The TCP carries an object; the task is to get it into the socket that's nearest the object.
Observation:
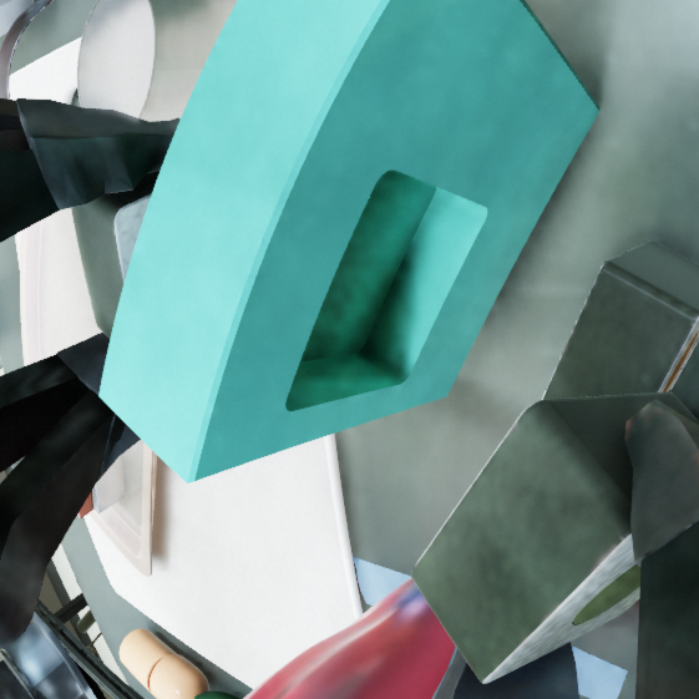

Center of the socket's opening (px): (395, 296)
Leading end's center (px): (543, 475)
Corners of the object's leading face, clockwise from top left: (525, 389), (675, 387), (555, 527), (401, 570)
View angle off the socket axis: 63°
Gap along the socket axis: 3.78 cm
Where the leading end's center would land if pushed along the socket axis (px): (355, 354)

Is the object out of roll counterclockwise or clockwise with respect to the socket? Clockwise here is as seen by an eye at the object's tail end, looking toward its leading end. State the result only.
Counterclockwise

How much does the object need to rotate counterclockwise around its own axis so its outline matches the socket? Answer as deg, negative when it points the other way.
-9

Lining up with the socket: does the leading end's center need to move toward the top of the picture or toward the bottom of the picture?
Up

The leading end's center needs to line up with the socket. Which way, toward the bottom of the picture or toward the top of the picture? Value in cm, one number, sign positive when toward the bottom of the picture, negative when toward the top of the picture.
-1.18

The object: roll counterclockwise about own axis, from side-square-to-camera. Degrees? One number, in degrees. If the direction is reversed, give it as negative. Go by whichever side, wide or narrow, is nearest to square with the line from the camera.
36

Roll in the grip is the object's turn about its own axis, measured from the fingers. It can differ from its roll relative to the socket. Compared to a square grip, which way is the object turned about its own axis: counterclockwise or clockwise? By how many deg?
Clockwise, 1°

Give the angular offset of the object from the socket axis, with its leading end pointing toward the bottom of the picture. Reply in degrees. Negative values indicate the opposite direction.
-18

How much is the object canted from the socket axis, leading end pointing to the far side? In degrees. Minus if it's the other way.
17

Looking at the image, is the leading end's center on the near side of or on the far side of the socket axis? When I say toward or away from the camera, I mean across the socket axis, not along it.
Near side

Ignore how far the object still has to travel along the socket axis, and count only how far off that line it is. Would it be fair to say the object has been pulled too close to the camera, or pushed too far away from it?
pulled
